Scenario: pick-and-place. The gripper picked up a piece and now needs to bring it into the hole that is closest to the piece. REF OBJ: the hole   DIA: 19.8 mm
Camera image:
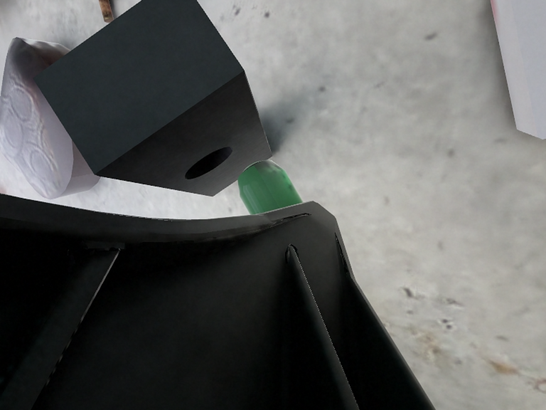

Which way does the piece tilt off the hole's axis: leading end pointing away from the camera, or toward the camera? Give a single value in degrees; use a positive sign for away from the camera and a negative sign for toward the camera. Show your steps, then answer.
If it were straight, the piece would be seen about 79° from end-on
It's seen about 73° from end-on
Its tail end leans 79 - 73 = 6° toward the camera, so its leading end points away from the camera
Answer: 6

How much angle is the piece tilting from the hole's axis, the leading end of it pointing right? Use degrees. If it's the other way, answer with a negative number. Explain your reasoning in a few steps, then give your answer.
Leading end at (252, 166)
10 mm back along its center line: (266, 190)
If it were straight, that would be at (267, 189)
The difference has a component of 2.0 px left
At about 2.83 px/mm, that's 2.0 / 2.83 = 0.7 mm
Its tail end leans asin(0.7 / 10) = 4° that way, so its leading end points right
Answer: 4

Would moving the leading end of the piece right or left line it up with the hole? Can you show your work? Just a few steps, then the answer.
Leading end at (252, 166), hole at (209, 163)
Gap along the axis ≈ 9.5 mm
Pushed straight in, it lands at (237, 144)
Its miss has a component of 34.1 px right
Scale that way ≈ 2.8 px/mm
Offset = 34.1 / 2.8 = 12.2 mm
Answer: left

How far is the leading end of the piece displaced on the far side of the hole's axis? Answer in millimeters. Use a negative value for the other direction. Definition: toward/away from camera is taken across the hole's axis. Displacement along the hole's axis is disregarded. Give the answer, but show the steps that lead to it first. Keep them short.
Leading end at (252, 166), hole at (209, 163)
Gap along the axis ≈ 9.5 mm
Pushed straight in, it lands at (237, 144)
Its miss has a component of 0.6 px toward the camera
Scale that way ≈ 0.75 px/mm
Offset = 0.6 / 0.75 = 0.8 mm
Answer: -0.8

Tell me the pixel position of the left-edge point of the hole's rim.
(185, 178)

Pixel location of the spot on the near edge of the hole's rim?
(203, 157)

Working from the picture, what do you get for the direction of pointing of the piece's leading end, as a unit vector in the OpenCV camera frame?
[-0.49, -0.86, 0.16]
